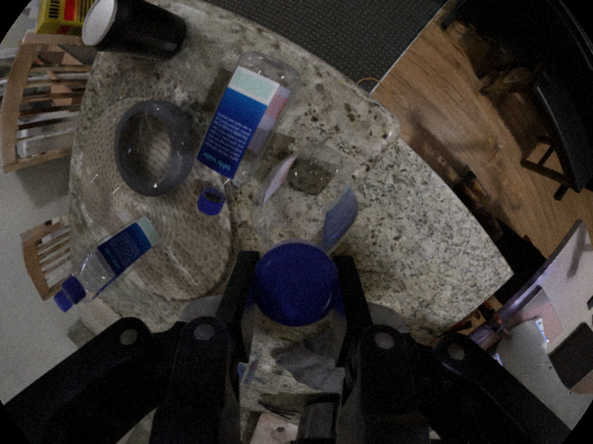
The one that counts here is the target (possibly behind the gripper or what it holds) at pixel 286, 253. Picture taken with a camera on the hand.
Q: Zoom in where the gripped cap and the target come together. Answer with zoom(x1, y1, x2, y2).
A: zoom(250, 200, 410, 360)
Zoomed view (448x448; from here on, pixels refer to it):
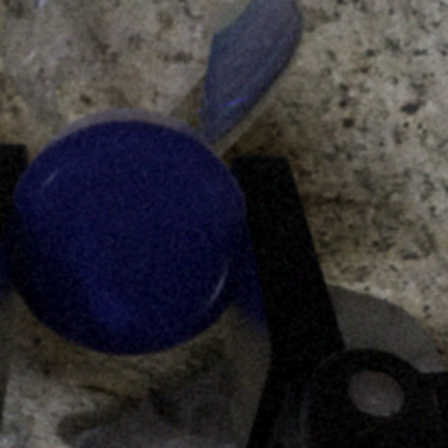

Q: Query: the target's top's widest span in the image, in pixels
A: 160 px

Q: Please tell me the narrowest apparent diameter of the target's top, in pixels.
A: 131 px

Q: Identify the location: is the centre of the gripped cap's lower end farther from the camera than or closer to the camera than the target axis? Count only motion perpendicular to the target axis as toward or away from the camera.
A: farther

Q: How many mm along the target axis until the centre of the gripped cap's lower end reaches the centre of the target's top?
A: 11.5 mm

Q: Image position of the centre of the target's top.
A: (100, 150)

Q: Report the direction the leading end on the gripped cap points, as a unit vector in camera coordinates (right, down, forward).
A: [0.00, -0.01, 1.00]

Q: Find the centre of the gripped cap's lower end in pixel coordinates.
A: (128, 213)

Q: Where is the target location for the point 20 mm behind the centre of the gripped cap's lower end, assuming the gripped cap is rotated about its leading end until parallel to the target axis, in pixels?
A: (99, 308)

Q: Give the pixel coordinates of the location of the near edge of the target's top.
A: (122, 83)

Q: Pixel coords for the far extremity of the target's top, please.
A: (81, 209)

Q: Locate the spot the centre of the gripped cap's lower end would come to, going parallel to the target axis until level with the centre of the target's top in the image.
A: (141, 170)

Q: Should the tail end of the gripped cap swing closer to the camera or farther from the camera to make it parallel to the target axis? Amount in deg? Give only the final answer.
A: farther, 25.7 degrees

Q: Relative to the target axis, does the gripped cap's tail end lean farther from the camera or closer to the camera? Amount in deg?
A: closer, 25.7 degrees
